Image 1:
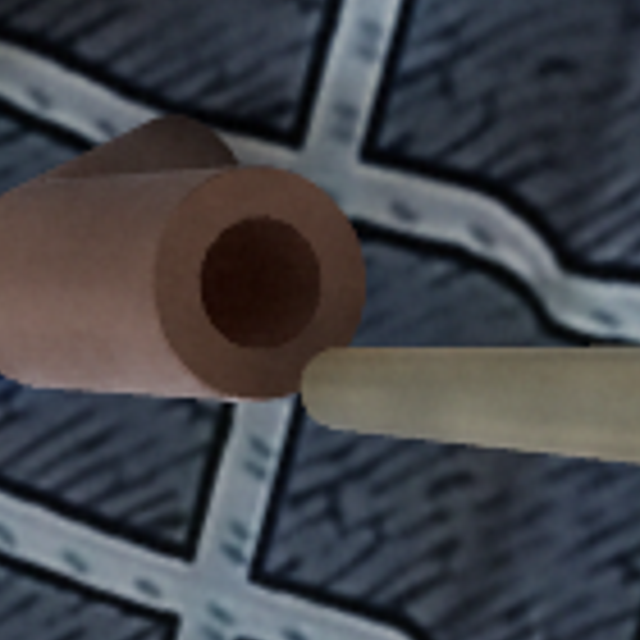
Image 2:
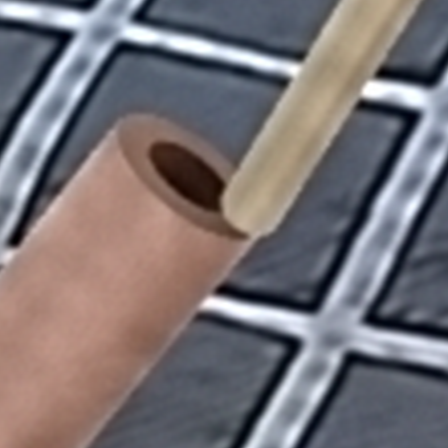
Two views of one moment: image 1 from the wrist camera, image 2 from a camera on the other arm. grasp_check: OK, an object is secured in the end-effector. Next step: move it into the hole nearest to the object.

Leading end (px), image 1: [334, 388]
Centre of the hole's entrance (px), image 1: [260, 283]
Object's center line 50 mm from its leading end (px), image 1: [562, 400]
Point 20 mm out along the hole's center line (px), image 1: [368, 282]
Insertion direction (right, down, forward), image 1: [-0.40, 0.17, 0.90]
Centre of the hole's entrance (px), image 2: [190, 176]
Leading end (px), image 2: [243, 219]
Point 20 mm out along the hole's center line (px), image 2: [312, 24]
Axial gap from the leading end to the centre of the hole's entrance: 2.8 mm
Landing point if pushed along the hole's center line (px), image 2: [226, 241]
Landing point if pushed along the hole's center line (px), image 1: [319, 387]
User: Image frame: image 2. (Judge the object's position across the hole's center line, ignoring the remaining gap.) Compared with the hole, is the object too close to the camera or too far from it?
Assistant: Too close
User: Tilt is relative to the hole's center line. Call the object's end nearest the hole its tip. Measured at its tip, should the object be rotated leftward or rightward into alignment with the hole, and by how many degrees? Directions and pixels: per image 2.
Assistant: Leftward, 6°
